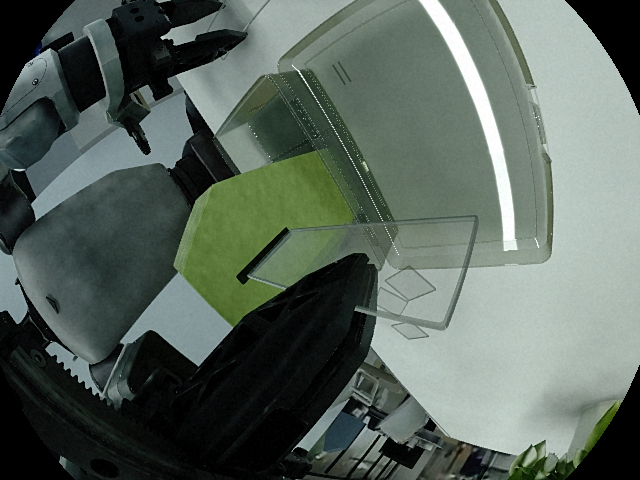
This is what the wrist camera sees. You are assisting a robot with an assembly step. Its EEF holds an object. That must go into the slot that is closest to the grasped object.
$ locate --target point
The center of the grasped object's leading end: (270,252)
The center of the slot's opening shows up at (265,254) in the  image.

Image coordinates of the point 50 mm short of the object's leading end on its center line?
(324,256)
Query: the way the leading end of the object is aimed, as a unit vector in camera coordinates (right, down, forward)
[-0.63, 0.01, 0.78]
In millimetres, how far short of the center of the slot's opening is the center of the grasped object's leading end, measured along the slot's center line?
3.0 mm
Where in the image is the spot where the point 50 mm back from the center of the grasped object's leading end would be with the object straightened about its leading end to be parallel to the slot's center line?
(326,255)
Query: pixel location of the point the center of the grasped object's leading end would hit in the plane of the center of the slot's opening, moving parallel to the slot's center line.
(268,252)
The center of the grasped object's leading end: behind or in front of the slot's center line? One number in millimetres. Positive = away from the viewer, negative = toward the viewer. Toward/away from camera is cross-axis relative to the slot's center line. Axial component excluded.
1.8
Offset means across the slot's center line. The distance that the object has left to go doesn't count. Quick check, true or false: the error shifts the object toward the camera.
False
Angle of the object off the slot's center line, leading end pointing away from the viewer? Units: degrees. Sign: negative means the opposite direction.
1
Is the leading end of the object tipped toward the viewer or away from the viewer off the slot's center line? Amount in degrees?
Away, 1°
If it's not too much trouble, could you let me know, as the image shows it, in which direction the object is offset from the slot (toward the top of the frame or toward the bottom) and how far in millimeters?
Toward the top of the frame, 1.7 mm
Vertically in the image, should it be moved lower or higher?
Lower
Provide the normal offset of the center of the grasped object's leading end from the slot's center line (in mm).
2.5 mm
